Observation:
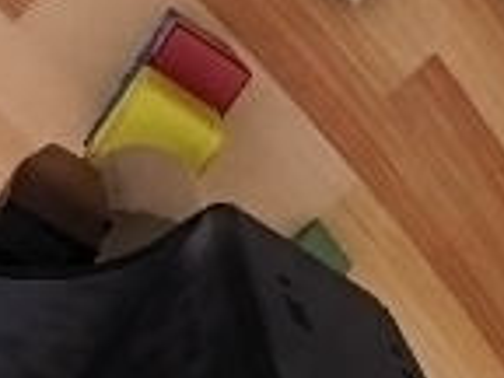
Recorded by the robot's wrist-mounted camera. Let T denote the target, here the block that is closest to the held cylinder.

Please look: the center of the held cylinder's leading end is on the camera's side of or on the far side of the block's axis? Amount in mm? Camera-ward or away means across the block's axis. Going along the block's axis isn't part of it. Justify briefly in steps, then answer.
Leading end at x=140, y=200, block at x=156, y=150
Gap along the axis ≈ 33.6 mm
Pushed straight on, it lands at x=146, y=159
Its miss has a component of 9.7 px away from the camera
Scale that way ≈ 3.49 px/mm
Offset = 9.7 / 3.49 = 2.8 mm
Final answer: far side, 2.8 mm
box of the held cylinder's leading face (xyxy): [77, 143, 204, 253]
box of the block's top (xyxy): [85, 78, 229, 218]
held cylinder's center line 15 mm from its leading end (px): x=138, y=236
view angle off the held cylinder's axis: 30 deg
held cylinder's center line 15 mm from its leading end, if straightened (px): x=137, y=225
